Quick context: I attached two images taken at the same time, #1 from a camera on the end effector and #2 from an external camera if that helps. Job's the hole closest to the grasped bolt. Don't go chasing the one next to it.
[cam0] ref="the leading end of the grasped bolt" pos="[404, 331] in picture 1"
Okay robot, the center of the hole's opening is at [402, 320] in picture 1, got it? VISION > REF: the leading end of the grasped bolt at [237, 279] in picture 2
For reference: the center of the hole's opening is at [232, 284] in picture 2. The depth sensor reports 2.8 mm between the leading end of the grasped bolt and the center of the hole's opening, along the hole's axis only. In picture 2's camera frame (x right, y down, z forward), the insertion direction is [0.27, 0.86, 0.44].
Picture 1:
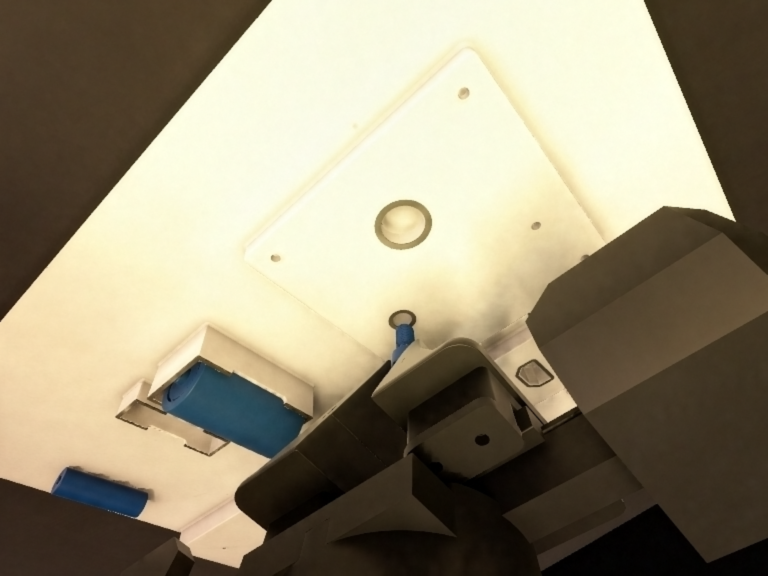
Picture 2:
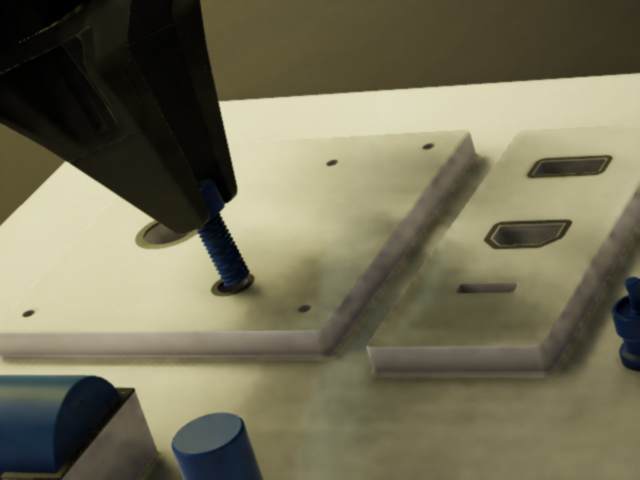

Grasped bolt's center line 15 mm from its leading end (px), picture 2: [213, 232]

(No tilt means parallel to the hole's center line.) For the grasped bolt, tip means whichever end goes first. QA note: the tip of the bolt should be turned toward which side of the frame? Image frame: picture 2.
Left

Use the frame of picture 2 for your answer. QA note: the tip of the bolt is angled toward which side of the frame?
Right

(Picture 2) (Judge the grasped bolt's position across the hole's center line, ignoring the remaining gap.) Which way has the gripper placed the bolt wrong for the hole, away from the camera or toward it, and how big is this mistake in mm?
Toward the camera, 3.8 mm.
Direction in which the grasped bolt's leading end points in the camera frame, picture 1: [0.01, -0.45, 0.89]
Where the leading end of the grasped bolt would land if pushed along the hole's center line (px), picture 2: [240, 287]
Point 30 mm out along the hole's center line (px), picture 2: [200, 190]

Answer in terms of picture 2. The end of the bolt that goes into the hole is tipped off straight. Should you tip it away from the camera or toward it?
away

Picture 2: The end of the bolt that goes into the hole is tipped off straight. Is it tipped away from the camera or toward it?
toward
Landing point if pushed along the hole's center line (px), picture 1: [403, 326]
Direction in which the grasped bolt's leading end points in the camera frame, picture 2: [0.43, 0.86, 0.27]
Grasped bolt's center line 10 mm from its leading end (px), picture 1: [405, 343]
